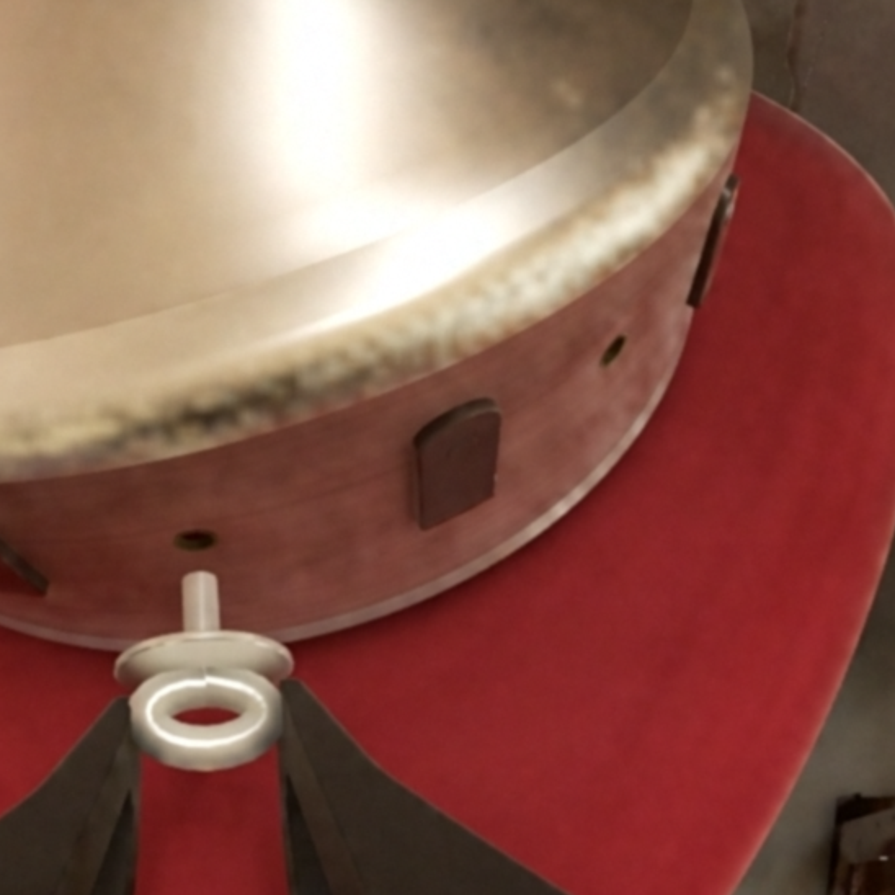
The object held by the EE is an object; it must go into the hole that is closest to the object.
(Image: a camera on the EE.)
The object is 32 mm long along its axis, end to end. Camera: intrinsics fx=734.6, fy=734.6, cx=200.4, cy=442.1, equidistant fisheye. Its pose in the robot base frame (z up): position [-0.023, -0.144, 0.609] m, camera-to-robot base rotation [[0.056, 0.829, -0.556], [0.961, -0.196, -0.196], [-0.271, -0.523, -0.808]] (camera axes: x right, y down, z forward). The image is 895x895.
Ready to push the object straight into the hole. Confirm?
No. Swing the object's rear end 6° away from the viewer, pivoting on its leading end. Shift the object 2.9 mm away from the viewer. Then guide it straight in.

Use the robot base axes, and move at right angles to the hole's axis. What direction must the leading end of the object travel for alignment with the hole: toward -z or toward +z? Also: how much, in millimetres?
2.7 mm -z

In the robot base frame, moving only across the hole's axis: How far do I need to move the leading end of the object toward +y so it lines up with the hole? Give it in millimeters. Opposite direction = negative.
-1.0

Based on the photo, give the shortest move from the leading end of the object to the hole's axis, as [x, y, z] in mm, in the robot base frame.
[0.0, -1.0, -2.7]
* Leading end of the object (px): (199, 580)
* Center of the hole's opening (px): (195, 542)
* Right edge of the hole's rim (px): (214, 540)
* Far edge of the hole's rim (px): (196, 549)
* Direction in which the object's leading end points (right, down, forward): [-0.04, -0.77, 0.63]
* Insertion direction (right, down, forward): [-0.06, -0.83, 0.55]

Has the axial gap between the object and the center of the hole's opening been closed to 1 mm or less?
No
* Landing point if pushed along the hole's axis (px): (196, 534)
